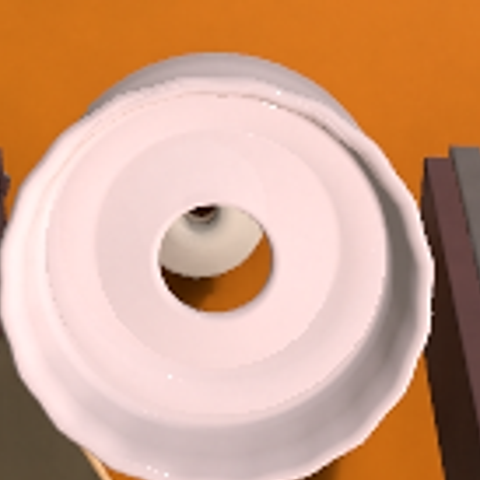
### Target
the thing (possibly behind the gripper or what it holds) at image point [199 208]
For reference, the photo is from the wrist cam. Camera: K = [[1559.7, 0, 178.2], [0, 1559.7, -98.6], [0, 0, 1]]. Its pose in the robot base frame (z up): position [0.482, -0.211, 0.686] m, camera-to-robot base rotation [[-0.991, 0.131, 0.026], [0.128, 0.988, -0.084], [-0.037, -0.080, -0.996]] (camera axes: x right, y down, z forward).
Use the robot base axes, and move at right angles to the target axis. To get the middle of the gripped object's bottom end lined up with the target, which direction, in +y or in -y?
-y

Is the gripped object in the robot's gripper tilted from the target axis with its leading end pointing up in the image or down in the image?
up

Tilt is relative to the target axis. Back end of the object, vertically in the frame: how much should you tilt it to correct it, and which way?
13°, up

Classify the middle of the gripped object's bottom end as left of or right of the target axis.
right

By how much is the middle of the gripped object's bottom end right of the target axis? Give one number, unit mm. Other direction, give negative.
2

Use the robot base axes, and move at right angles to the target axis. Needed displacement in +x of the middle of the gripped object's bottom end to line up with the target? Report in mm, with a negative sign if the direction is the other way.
2

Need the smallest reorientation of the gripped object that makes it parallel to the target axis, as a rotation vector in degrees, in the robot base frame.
[13, -2, 0]

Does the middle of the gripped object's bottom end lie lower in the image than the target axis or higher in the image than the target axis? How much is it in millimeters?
0 mm

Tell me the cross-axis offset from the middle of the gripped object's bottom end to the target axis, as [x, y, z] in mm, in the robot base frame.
[2.2, -0.7, 0.0]

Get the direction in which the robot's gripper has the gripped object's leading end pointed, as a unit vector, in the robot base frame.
[-0.03, -0.22, -0.98]

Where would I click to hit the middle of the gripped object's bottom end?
x=216, y=217

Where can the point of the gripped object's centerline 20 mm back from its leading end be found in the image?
x=214, y=279

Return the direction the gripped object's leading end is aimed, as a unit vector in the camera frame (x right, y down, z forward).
[0.04, -0.14, 0.99]

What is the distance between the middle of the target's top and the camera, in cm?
20.1 cm

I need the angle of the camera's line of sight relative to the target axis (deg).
7°

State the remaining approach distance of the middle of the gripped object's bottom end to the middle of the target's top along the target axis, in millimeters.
Can't tell exactly from nearly end-on: probably 1 to 22 mm. A look from the side would settle it.

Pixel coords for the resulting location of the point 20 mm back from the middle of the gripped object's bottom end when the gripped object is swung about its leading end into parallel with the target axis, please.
x=214, y=240

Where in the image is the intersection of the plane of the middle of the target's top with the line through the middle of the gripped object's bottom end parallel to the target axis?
x=216, y=212
